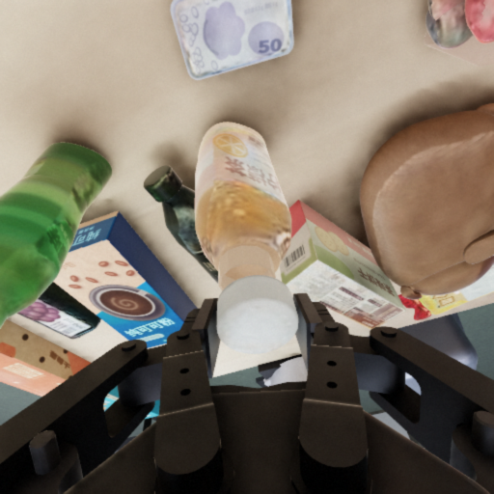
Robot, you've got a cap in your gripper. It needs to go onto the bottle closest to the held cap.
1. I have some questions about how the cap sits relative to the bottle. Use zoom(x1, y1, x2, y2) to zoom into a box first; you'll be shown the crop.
zoom(200, 210, 340, 350)
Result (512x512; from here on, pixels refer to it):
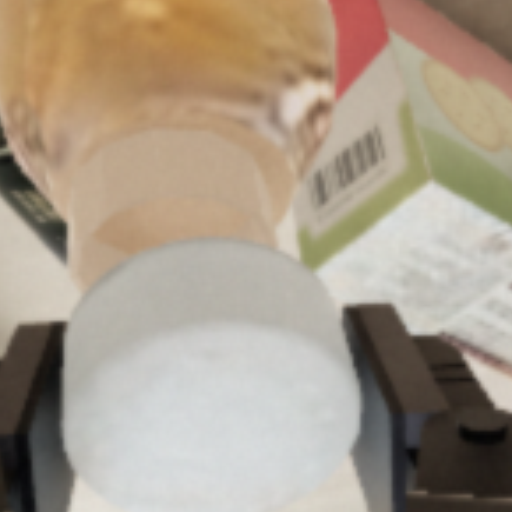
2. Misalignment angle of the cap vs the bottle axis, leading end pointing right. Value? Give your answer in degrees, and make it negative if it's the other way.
-1
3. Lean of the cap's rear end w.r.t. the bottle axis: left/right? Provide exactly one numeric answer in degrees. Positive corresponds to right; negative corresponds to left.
1
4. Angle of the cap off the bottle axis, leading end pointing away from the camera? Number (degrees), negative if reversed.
10
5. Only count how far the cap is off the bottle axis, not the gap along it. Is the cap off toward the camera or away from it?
toward
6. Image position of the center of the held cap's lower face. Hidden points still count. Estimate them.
(201, 341)
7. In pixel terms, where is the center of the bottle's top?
(173, 263)
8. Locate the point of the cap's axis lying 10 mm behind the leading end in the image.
(208, 395)
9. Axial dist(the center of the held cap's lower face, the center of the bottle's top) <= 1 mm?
No
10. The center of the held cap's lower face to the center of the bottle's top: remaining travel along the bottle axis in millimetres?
19.7 mm
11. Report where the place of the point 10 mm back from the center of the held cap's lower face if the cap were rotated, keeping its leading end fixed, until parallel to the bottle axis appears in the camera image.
(208, 403)
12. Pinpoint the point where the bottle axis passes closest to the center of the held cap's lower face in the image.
(183, 369)
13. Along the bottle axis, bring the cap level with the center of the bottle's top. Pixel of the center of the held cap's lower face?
(190, 235)
